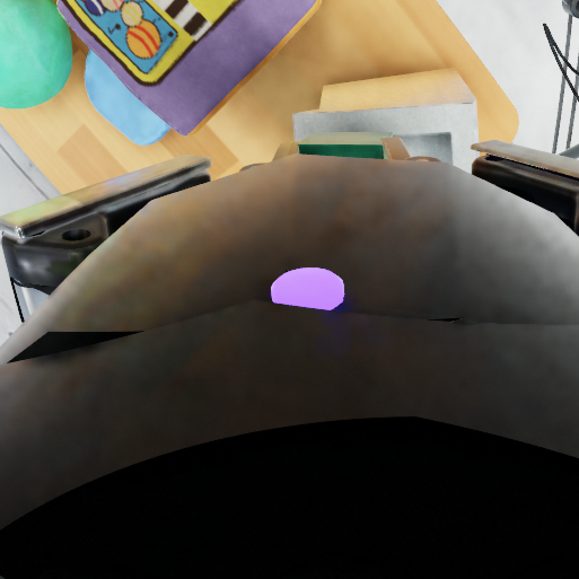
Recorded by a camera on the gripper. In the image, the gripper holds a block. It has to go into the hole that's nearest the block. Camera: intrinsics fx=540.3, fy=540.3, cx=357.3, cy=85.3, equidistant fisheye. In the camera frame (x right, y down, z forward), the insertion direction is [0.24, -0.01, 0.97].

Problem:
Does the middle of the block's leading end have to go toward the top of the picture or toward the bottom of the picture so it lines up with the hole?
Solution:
down

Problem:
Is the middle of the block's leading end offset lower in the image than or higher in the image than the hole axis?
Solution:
higher

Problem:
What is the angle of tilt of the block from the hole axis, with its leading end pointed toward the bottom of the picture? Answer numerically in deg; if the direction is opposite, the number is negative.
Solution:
-3

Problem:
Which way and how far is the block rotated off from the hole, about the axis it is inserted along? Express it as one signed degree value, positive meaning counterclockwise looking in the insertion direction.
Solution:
-3°

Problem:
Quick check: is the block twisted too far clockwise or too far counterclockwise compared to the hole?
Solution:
clockwise

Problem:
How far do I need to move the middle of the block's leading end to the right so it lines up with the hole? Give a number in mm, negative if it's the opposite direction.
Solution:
21.5

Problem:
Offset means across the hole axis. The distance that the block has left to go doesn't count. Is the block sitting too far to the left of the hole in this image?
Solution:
Yes

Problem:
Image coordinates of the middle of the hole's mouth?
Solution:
x=412, y=173

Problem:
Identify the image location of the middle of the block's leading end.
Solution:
x=354, y=169

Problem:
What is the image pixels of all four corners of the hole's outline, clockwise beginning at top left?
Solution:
x=370, y=136, x=451, y=131, x=455, y=211, x=375, y=213

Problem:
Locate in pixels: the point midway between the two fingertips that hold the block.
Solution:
x=342, y=164

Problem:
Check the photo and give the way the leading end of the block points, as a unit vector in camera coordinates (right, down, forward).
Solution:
[0.17, -0.07, 0.98]

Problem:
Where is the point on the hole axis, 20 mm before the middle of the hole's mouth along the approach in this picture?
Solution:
x=404, y=183

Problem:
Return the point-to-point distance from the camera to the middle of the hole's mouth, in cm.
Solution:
20.5 cm

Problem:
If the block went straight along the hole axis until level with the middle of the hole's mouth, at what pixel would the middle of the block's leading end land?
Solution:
x=357, y=167
